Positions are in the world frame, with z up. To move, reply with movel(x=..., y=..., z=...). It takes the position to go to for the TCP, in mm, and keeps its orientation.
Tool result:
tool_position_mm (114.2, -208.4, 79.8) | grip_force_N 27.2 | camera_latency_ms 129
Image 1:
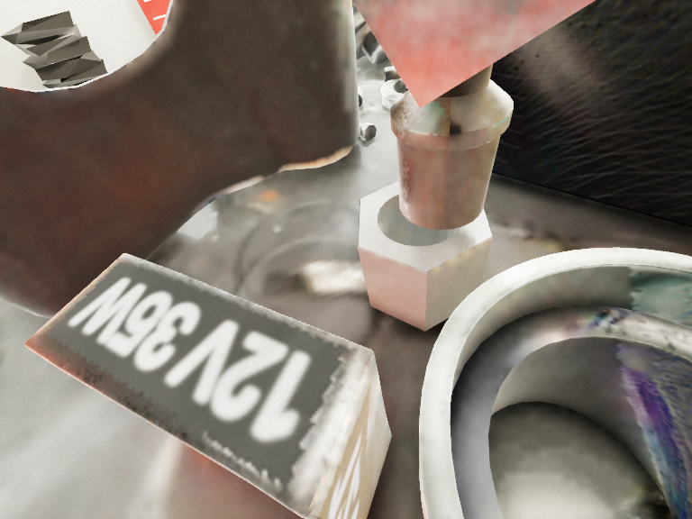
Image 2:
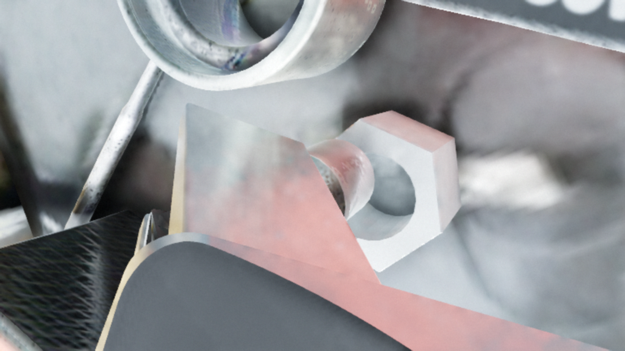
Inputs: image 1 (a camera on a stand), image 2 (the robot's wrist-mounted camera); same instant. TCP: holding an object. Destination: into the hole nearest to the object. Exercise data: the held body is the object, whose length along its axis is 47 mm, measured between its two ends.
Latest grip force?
27.2 N
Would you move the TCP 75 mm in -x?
movel(x=39.2, y=-208.4, z=79.8)
